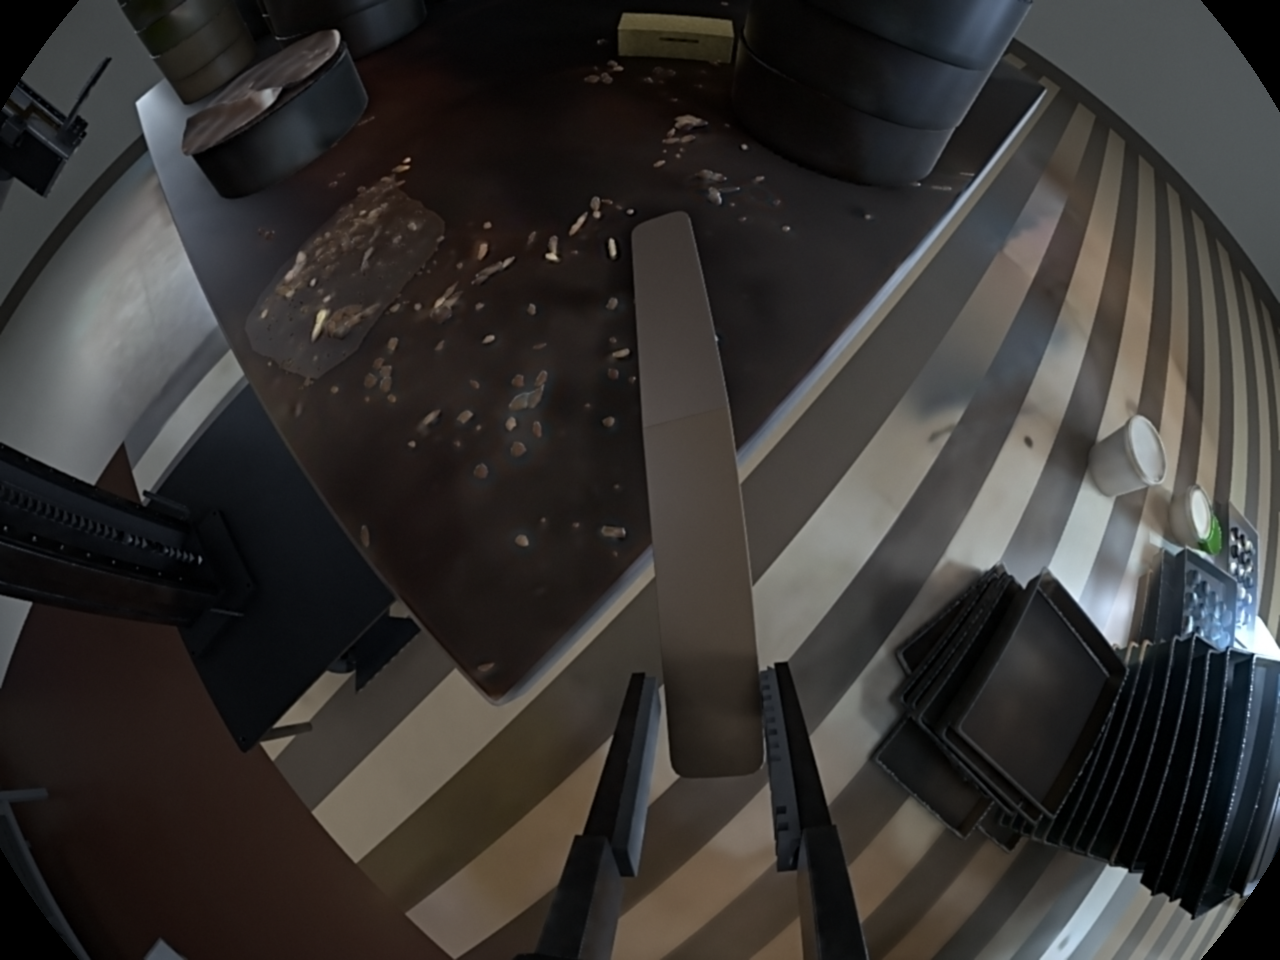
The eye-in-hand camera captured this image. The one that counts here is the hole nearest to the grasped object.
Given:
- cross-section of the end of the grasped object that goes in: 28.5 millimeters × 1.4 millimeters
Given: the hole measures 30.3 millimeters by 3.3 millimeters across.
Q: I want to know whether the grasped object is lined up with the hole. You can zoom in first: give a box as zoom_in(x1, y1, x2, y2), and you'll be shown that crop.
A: zoom_in(350, 0, 920, 570)
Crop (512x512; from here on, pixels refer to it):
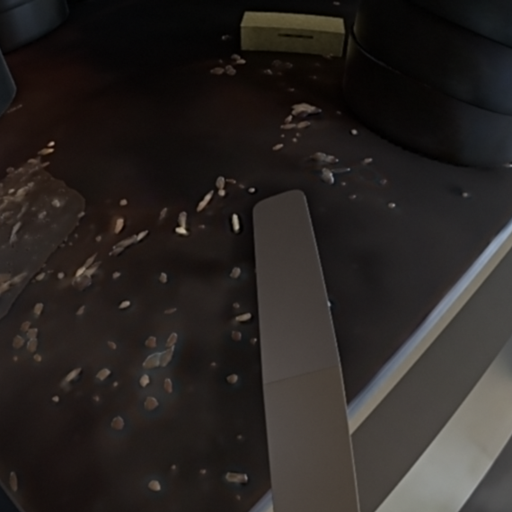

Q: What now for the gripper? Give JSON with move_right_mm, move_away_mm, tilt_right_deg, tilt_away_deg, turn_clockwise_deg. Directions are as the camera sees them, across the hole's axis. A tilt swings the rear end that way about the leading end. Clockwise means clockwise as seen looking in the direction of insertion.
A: {"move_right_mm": 2.7, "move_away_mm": 2.3, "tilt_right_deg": -7, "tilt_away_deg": 9, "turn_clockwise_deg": 23}
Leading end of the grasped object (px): [277, 195]
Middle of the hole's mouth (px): [295, 36]
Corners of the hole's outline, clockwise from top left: [277, 33], [313, 35], [313, 39], [277, 36]
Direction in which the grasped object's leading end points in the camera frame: [-0.05, -0.90, 0.44]
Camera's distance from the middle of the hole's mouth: 44.4 cm
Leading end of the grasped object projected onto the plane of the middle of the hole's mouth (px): [292, 33]
